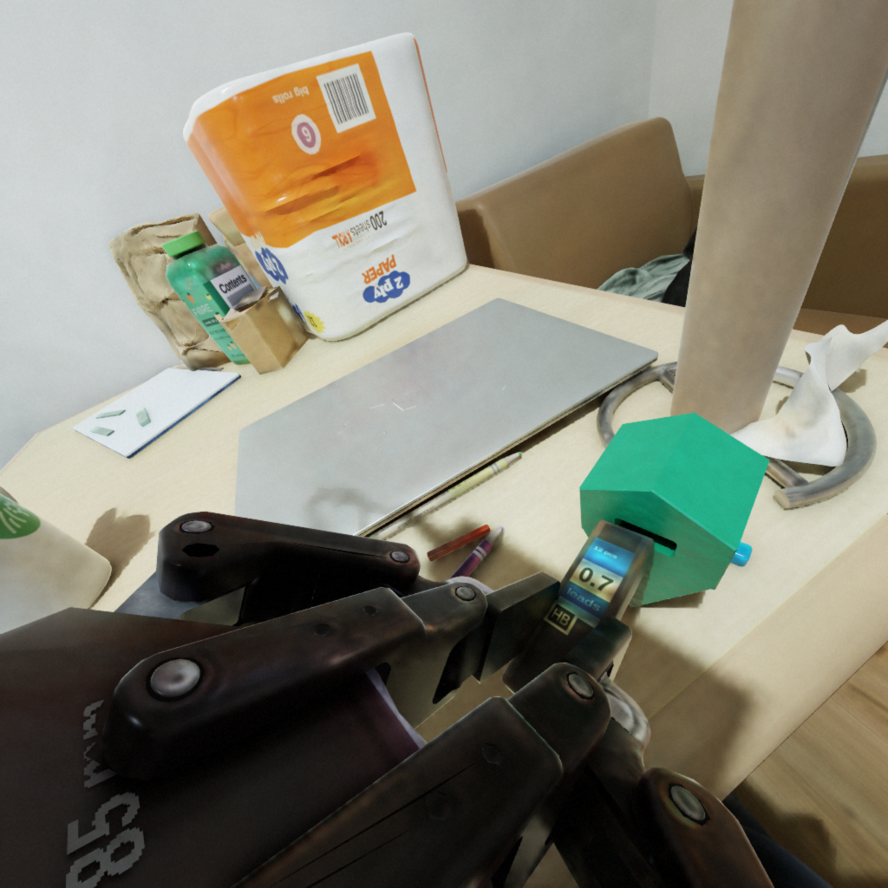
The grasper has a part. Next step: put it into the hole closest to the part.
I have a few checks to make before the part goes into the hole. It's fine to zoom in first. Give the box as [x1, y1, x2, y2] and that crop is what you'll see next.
[490, 510, 700, 720]
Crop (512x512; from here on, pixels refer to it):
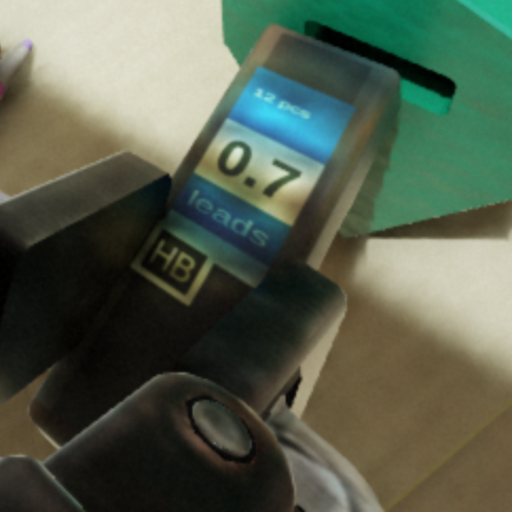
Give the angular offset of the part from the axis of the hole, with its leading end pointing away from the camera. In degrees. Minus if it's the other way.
-1
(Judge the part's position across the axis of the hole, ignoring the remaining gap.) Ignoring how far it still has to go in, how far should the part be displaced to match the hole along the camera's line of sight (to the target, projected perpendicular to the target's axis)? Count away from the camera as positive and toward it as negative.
-2 mm
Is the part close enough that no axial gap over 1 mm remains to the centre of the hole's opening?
Yes
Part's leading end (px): [334, 59]
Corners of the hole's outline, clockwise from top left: [304, 17], [458, 81], [446, 118], [302, 53]
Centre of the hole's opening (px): [374, 66]
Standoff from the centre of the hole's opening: 1 mm
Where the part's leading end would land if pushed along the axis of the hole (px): [336, 55]
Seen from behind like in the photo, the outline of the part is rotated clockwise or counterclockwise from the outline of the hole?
counterclockwise
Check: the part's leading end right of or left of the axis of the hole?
Left
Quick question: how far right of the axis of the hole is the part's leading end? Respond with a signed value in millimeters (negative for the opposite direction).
-5
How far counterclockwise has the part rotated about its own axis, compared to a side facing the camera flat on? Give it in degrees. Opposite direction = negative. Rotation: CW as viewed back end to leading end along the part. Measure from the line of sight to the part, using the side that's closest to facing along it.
+17
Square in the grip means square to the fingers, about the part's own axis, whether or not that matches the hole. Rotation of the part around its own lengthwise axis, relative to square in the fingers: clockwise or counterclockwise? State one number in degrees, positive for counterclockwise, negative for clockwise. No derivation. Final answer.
+6
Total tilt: 1 degree
